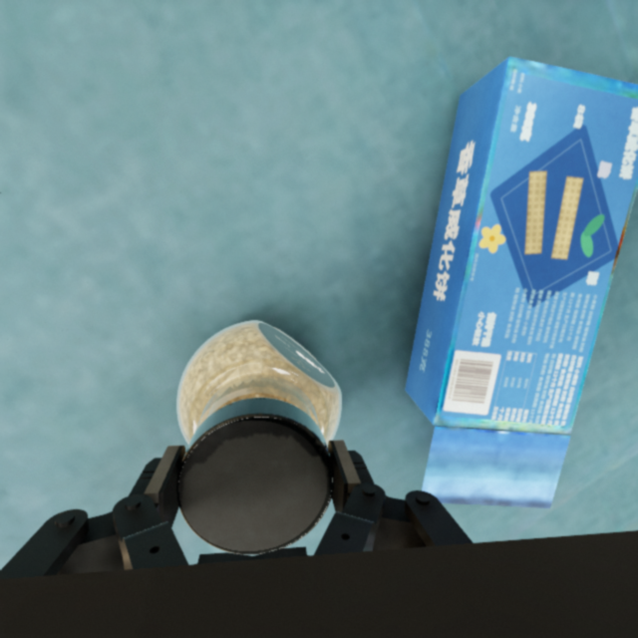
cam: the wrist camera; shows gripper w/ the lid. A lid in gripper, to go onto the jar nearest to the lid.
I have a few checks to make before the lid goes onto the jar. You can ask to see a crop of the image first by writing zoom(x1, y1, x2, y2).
zoom(90, 300, 370, 580)
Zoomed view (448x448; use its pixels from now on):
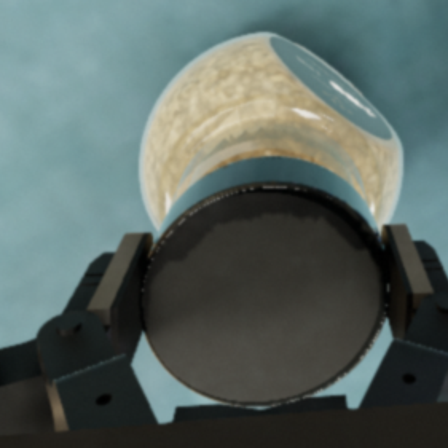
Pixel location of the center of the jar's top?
(270, 235)
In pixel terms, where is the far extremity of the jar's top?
(264, 327)
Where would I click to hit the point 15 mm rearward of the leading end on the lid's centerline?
(268, 292)
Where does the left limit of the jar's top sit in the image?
(163, 233)
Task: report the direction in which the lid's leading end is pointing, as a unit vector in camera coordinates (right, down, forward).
[-0.13, -0.18, 0.97]
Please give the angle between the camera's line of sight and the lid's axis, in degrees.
31°
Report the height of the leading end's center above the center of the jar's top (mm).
4.1 mm
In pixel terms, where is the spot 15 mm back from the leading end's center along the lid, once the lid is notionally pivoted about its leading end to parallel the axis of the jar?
(268, 292)
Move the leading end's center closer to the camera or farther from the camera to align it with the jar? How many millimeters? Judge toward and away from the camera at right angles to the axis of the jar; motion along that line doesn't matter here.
closer, 6.0 mm
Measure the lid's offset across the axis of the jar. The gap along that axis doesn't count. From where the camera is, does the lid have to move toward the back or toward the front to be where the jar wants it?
front
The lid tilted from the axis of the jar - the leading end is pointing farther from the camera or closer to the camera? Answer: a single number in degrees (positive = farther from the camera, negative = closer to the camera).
1
